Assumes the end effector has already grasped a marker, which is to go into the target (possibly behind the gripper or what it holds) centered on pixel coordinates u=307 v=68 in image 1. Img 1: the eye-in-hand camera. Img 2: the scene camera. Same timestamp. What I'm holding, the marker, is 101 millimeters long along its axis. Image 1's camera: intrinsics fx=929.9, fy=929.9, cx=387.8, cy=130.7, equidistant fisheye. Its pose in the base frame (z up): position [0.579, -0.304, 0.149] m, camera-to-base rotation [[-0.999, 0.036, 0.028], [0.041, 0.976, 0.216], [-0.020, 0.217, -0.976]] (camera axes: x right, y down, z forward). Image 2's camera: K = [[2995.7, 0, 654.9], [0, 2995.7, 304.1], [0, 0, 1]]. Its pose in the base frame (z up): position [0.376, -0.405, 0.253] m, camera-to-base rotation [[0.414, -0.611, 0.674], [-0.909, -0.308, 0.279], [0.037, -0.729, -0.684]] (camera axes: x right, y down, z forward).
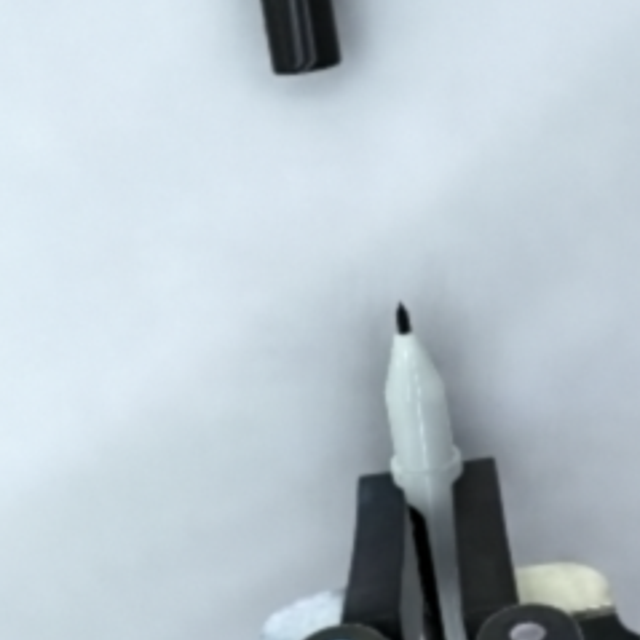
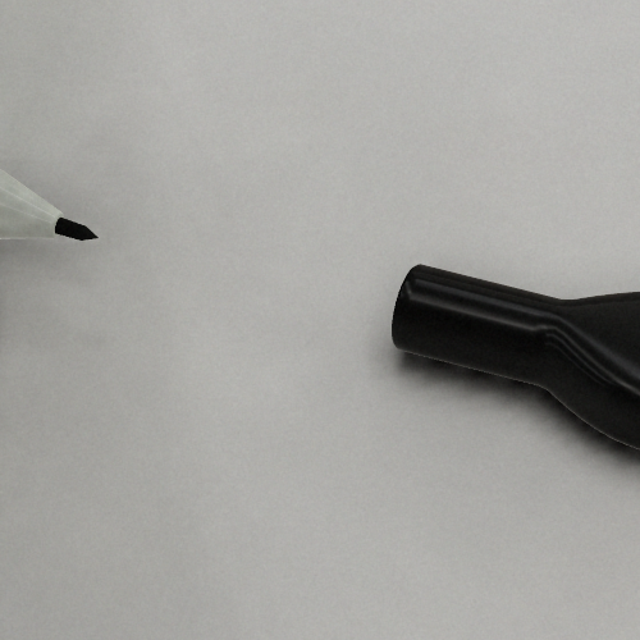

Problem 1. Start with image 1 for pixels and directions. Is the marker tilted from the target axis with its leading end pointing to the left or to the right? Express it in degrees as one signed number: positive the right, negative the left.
0

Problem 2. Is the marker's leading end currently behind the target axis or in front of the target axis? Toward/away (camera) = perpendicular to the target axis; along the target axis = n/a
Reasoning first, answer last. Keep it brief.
Image 1: leading end at x=399, y=300, target at x=307, y=68
Image 2: leading end at x=99, y=238, target at x=407, y=306
Let g be the gap along the axis, d the offset away from image 1's camera, and s the offset to the right in image 1
s ≈ 7.3 mm
In image 1 it looks 34.5 mm out along the axis: 0.99 g - 0.14 d = 34.5
In image 2 it looks 1.0 mm across the axis (down is positive): 0.63 d + 0.78 s = 1.0
Solving: g = 33.8 mm, d = -7.5 mm
Answer: in front

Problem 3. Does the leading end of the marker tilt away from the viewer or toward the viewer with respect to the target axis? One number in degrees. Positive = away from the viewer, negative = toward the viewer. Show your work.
Leading end at x=399, y=300
50 mm back along its center line: x=446, y=583
If it were straight, that would be at x=444, y=569
The difference has a component of 15.4 px toward the viewer
At about 3.81 px/mm, that's 15.4 / 3.81 = 4.0 mm
Its back end leans asin(4.0 / 50) = 5° that way, so its leading end points away from the viewer
Answer: 5
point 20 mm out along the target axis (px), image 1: x=331, y=202
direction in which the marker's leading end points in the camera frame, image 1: [-0.16, -0.98, -0.14]
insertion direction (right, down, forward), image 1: [-0.15, -0.96, -0.22]
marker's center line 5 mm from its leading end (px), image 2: x=58, y=225
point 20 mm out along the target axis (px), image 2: x=244, y=265
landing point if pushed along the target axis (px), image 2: x=378, y=308
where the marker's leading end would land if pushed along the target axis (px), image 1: x=361, y=67
